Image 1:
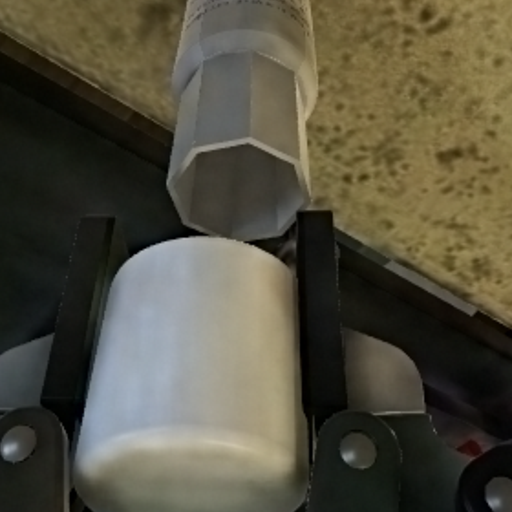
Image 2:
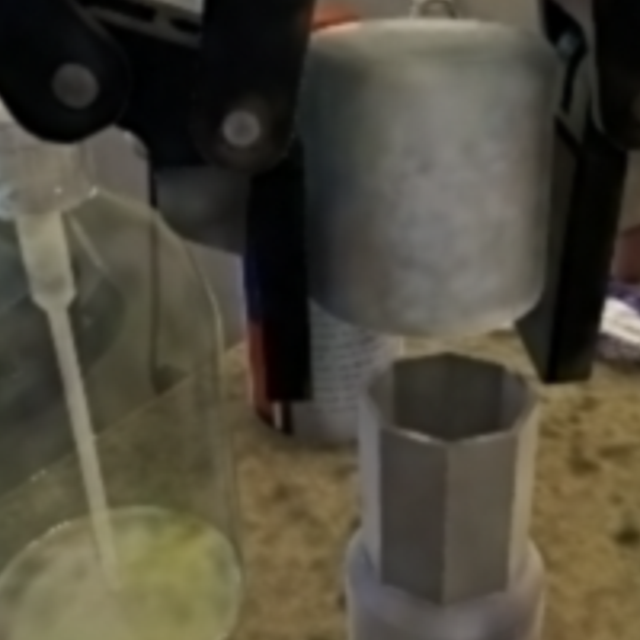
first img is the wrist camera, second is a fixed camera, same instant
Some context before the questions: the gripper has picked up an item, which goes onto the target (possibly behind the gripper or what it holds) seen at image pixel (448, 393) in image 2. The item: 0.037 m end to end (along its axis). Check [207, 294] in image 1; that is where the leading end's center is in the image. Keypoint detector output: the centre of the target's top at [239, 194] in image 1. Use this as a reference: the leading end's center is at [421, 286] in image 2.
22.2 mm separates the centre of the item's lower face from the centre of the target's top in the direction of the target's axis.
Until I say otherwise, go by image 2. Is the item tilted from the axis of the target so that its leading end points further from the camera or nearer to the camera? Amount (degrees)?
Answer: Further, 1°
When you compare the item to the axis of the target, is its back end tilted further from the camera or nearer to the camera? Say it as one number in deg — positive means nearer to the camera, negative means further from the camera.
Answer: 1
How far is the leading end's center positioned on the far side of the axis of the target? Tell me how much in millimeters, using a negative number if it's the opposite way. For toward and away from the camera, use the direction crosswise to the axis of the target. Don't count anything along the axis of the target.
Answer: -5.4
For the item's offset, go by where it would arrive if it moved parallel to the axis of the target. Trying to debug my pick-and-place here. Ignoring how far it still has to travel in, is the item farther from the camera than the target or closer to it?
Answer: Closer
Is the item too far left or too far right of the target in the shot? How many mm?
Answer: Left, 4.5 mm
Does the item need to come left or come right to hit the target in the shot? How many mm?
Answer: Right, 4.5 mm
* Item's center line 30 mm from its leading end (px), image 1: [197, 453]
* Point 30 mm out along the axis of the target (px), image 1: [234, 313]
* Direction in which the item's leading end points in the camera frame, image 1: [0.01, -0.64, 0.77]
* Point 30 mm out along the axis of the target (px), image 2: [453, 225]
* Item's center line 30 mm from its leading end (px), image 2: [427, 87]
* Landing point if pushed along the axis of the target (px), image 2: [419, 410]
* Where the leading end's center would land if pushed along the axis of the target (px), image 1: [214, 210]
